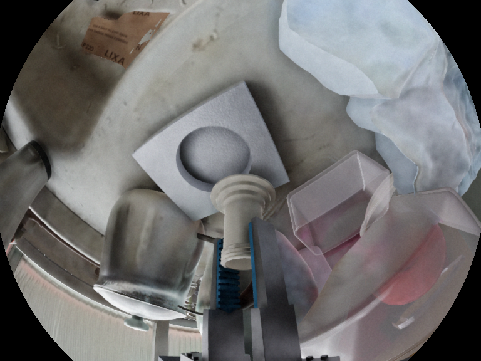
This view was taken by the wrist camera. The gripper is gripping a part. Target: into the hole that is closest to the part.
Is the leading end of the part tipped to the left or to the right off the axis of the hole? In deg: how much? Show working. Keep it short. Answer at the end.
Leading end at (243, 197)
50 mm back along its center line: (244, 258)
If it were straight, that would be at (250, 254)
The difference has a component of 5.5 px to the left
At about 1.67 px/mm, that's 5.5 / 1.67 = 3.3 mm
Its back end leans asin(3.3 / 50) = 4° that way, so its leading end points to the right
Final answer: right, 4°
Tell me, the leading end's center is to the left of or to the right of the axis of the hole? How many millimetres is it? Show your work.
Leading end at (243, 197), hole at (213, 162)
Gap along the axis ≈ 5.8 mm
Pushed straight in, it lands at (242, 193)
Its miss has a component of 28.2 px to the right
Scale that way ≈ 1.32 px/mm
Offset = 28.2 / 1.32 = 21.4 mm
Final answer: right, 21.4 mm
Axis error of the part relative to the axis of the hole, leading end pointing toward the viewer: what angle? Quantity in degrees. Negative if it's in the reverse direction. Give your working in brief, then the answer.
If it were straight, the part would be seen about 42° from end-on
It's seen about 49° from end-on
Its back end leans 49 - 42 = 7° away from the viewer, so its leading end points toward the viewer
Final answer: +7
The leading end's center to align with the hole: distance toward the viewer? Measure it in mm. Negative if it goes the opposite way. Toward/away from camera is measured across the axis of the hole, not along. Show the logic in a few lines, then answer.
Leading end at (243, 197), hole at (213, 162)
Gap along the axis ≈ 5.8 mm
Pushed straight in, it lands at (242, 193)
Its miss has a component of 31.2 px away from the viewer
Scale that way ≈ 1.08 px/mm
Offset = 31.2 / 1.08 = 28.9 mm
Final answer: +28.9
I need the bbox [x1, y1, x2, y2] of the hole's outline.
[175, 125, 251, 192]
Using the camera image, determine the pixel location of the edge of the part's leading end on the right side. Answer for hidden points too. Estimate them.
(274, 197)
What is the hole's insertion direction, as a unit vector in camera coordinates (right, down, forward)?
[-0.07, -0.59, 0.80]
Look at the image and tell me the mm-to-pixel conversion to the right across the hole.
1.4
